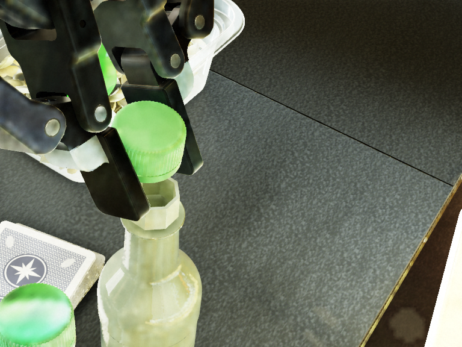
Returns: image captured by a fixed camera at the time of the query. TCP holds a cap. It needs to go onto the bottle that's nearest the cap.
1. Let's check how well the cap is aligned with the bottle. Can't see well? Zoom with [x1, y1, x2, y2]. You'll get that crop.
[80, 80, 250, 250]
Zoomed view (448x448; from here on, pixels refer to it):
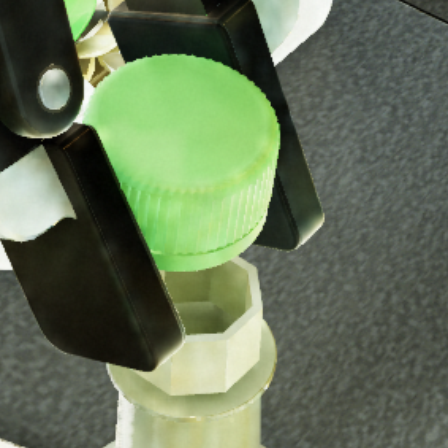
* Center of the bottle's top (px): [194, 290]
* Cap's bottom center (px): [172, 197]
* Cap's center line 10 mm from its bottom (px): [179, 149]
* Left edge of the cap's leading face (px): [76, 190]
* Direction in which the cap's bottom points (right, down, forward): [-0.17, 0.63, 0.75]
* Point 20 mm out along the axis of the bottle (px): [197, 196]
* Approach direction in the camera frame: [-0.09, 0.68, 0.72]
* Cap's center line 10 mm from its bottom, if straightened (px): [173, 145]
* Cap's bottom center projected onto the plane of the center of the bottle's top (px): [169, 327]
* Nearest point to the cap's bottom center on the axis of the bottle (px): [198, 161]
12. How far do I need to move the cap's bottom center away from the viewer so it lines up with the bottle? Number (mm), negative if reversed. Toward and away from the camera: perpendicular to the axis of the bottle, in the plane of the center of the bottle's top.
7
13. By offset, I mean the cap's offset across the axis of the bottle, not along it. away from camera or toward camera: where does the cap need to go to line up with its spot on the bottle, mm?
away from camera, 7 mm
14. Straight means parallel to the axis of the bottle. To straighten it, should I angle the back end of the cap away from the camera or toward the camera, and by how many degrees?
Away from the camera, 3 degrees
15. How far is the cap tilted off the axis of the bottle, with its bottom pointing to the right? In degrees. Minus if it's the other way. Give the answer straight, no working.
-4
